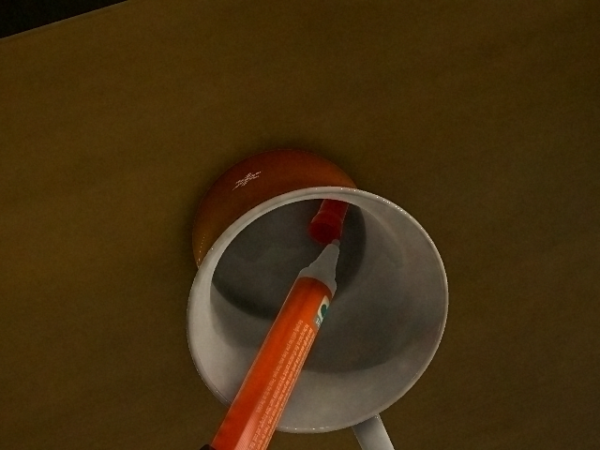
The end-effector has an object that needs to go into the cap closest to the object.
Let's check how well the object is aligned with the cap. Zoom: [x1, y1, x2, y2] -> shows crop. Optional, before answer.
[280, 190, 380, 290]
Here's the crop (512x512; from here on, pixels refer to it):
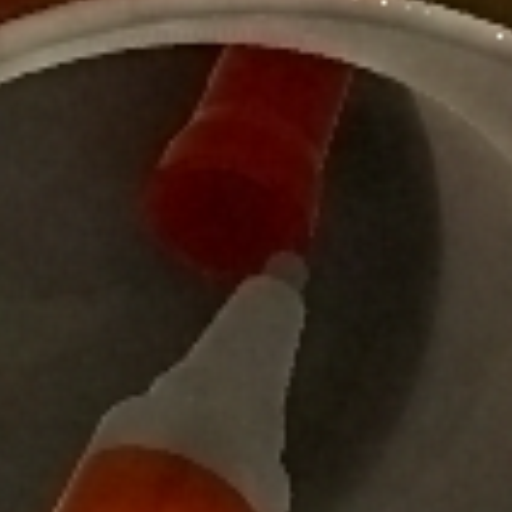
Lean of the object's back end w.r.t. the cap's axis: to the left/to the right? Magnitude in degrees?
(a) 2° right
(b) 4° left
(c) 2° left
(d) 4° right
b
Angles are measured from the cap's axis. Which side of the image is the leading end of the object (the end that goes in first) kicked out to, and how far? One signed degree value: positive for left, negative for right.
-4°
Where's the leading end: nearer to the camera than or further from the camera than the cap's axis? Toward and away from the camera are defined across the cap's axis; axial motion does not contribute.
nearer
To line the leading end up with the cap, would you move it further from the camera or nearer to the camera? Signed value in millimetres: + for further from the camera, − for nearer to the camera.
2.9
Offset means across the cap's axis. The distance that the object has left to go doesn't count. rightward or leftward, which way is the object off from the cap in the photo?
rightward
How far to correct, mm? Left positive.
6.6 mm
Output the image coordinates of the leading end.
x=290, y=262
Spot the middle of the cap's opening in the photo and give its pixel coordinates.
x=226, y=220
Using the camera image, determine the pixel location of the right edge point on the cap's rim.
x=293, y=246
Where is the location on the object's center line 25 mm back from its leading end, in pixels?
x=191, y=470
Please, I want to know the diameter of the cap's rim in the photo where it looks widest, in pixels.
143 px
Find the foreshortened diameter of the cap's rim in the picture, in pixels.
95 px
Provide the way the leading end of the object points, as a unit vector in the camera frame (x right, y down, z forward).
[0.37, -0.64, 0.67]
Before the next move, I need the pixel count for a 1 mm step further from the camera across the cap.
7.5
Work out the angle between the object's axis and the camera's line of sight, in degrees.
48°
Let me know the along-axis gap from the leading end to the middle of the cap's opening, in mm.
4.4 mm
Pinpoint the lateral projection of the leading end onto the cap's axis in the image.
x=212, y=255
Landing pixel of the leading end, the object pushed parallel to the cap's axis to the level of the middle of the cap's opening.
x=303, y=226
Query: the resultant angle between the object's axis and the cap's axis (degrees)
4°
